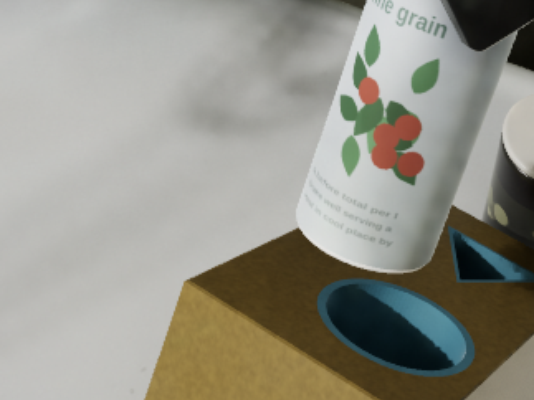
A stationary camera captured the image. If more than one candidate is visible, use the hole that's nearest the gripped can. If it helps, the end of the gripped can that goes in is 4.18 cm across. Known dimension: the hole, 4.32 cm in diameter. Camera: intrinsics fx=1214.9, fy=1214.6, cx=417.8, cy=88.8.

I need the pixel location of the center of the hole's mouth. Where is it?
(396, 325)

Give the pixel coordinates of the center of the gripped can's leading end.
(362, 238)

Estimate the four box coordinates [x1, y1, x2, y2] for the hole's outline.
[326, 283, 466, 370]

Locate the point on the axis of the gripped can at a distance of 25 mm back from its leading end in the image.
(390, 162)

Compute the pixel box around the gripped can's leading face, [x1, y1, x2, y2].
[294, 202, 427, 276]

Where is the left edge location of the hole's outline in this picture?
(327, 297)

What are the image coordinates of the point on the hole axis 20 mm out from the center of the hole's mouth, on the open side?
(420, 267)

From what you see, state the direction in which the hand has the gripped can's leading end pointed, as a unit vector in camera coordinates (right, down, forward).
[-0.34, 0.89, 0.30]

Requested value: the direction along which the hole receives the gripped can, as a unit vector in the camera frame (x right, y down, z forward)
[-0.34, 0.89, 0.30]

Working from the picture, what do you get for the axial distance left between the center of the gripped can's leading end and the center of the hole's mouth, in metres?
0.0213

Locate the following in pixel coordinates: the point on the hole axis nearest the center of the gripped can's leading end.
(421, 263)

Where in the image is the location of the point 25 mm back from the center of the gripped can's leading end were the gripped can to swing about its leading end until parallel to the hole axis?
(391, 162)

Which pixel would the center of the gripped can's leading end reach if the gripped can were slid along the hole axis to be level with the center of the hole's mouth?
(338, 300)

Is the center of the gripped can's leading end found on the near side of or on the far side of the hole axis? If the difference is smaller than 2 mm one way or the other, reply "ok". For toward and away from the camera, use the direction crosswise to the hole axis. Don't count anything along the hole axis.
ok
